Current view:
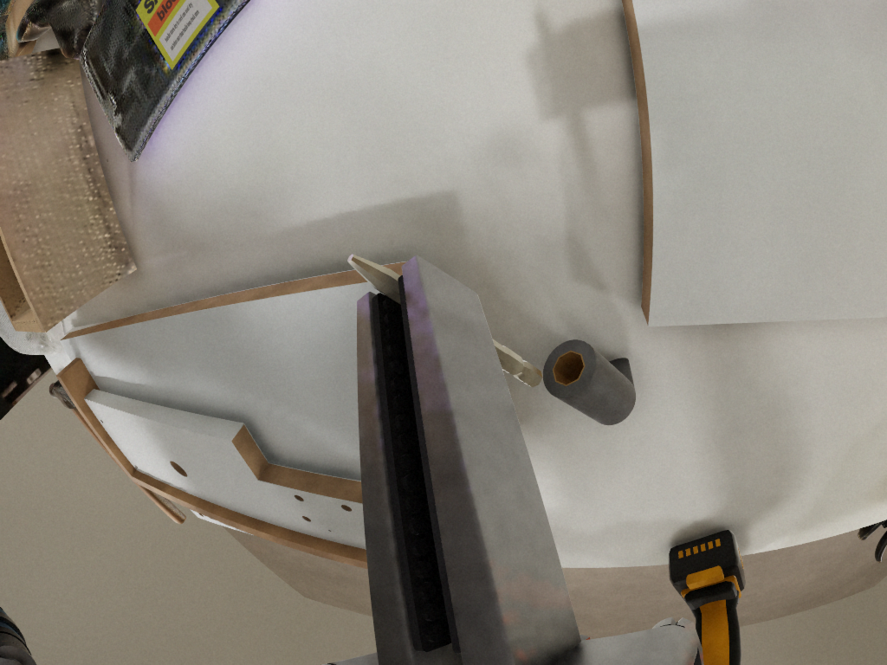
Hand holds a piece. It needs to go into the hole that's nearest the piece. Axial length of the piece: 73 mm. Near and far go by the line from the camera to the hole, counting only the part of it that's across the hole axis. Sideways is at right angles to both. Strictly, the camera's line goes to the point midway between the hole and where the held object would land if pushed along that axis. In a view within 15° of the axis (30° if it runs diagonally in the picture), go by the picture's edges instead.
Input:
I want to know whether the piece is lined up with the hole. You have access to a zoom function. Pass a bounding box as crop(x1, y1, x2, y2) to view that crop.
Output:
crop(480, 310, 610, 440)
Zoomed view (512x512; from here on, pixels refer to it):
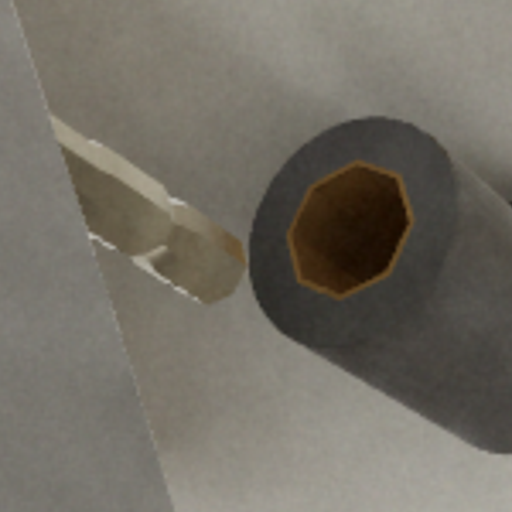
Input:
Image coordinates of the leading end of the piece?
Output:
(213, 268)
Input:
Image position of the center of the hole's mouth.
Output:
(349, 228)
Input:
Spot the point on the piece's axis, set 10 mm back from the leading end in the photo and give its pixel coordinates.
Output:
(149, 225)
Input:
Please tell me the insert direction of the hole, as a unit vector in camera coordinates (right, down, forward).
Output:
[0.71, 0.42, 0.57]
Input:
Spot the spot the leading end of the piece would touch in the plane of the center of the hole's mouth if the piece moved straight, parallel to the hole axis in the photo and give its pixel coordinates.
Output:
(296, 318)
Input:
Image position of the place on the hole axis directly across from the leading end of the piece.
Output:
(270, 172)
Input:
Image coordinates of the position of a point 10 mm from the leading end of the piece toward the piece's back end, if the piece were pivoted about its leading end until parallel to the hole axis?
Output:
(142, 224)
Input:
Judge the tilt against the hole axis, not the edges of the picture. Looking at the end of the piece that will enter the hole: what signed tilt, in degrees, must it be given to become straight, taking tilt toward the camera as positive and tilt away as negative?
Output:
4°
